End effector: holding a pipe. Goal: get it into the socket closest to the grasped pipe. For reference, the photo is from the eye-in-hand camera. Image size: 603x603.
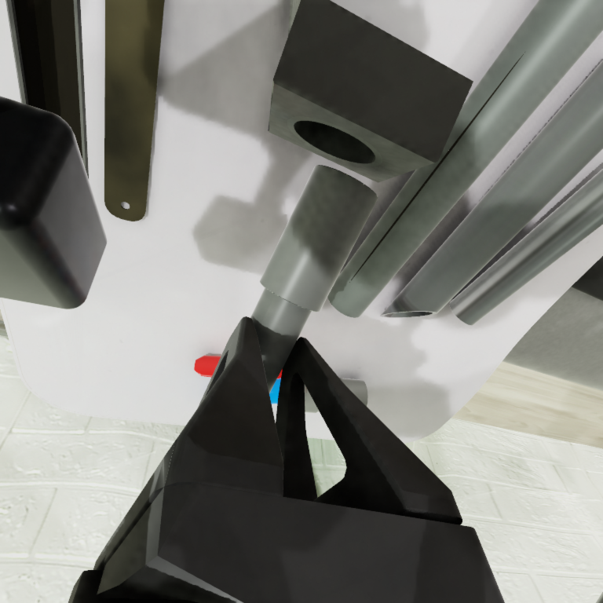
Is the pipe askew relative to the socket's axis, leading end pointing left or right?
Right

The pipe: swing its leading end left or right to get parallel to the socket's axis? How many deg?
Left, 5°

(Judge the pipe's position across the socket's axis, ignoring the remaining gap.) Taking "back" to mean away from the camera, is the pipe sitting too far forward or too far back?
too far back

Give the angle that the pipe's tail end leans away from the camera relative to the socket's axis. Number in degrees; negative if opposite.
0

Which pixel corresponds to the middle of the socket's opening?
(334, 143)

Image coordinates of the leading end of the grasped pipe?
(346, 182)

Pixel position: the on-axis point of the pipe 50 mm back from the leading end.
(287, 300)

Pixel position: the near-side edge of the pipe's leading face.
(350, 175)

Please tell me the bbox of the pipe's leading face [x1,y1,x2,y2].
[314, 164, 378, 199]

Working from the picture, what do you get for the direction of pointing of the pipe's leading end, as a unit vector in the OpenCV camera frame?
[0.45, -0.88, -0.15]

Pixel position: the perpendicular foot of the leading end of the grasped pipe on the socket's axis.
(324, 169)

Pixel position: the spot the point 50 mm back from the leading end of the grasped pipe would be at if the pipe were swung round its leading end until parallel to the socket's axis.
(297, 304)

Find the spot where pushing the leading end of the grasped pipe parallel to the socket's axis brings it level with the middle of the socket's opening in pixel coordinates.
(356, 158)

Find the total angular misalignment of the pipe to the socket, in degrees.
5°
